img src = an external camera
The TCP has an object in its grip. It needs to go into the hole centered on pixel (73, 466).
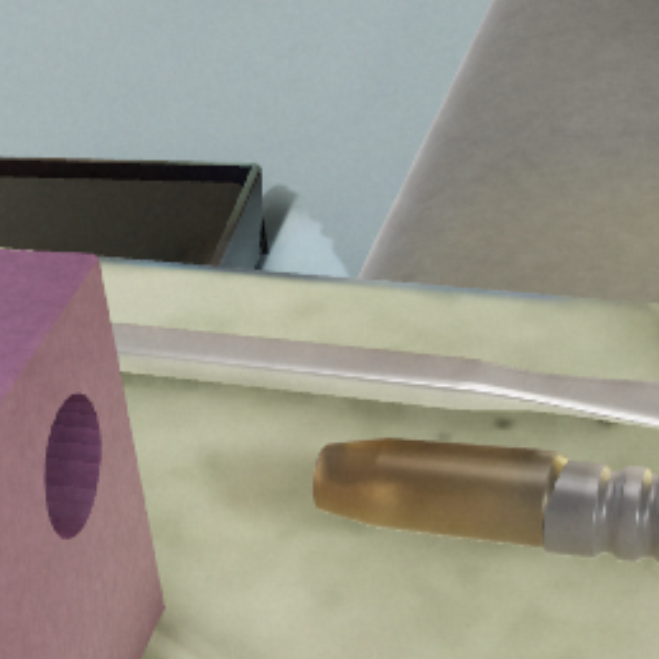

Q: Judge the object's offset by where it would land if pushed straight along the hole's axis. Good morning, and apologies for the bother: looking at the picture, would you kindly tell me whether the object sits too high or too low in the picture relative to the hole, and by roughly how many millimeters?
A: Too high, by 1.1 mm
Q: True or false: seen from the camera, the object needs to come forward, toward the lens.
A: True
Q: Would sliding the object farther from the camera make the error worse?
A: Yes
